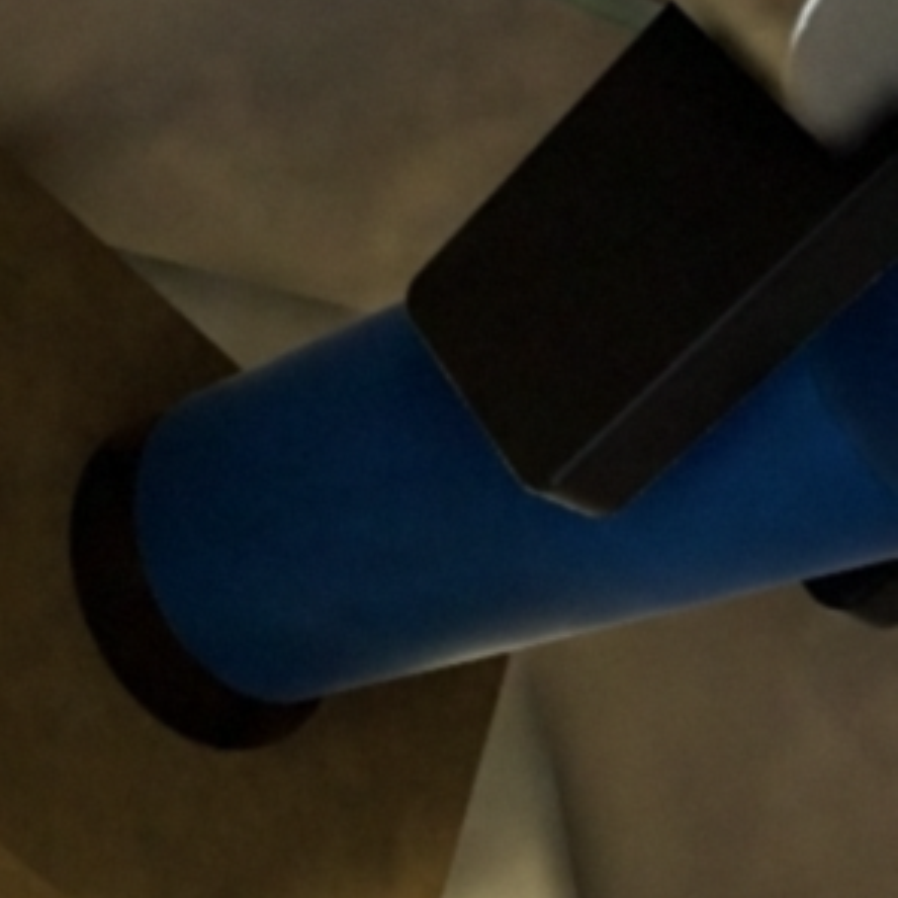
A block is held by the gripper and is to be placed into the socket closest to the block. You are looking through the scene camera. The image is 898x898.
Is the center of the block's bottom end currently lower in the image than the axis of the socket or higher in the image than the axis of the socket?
higher

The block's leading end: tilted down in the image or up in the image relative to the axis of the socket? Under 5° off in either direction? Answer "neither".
neither

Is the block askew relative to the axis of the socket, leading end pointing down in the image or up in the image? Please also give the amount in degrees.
3° up

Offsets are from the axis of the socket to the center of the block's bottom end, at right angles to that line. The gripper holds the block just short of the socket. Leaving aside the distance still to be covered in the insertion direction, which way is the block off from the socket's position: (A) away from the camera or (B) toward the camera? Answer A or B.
A

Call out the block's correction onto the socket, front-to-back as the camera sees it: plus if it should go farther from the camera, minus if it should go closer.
-3.3 mm

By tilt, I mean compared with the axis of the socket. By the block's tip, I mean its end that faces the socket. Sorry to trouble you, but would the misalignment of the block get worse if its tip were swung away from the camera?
No
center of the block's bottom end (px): (254, 542)
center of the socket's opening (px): (210, 576)
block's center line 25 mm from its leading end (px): (477, 466)
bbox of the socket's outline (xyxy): [69, 413, 338, 749]
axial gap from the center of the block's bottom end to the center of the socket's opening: 3.7 mm
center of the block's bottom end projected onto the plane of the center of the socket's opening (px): (227, 554)
